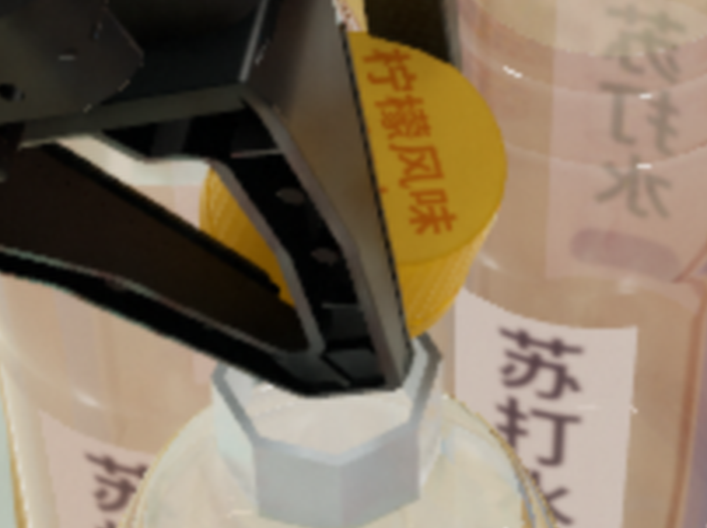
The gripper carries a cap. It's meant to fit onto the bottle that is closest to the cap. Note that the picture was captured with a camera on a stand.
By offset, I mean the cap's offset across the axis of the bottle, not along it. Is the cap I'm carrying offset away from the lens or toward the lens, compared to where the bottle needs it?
It's offset away from the lens.

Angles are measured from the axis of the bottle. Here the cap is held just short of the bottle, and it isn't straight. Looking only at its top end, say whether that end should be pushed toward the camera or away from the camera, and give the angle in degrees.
Away from the camera, 5°

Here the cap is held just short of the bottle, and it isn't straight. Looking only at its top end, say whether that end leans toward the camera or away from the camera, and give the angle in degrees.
Toward the camera, 5°

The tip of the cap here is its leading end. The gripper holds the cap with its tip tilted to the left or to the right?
The tip is tilted to the left.

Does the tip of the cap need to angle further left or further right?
Further right
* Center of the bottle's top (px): (326, 367)
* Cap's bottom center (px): (334, 230)
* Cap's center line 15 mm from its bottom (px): (368, 162)
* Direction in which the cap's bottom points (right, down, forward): [-0.30, 0.45, 0.84]
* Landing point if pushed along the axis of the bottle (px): (335, 256)
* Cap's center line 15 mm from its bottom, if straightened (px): (331, 152)
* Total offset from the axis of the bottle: 15 mm
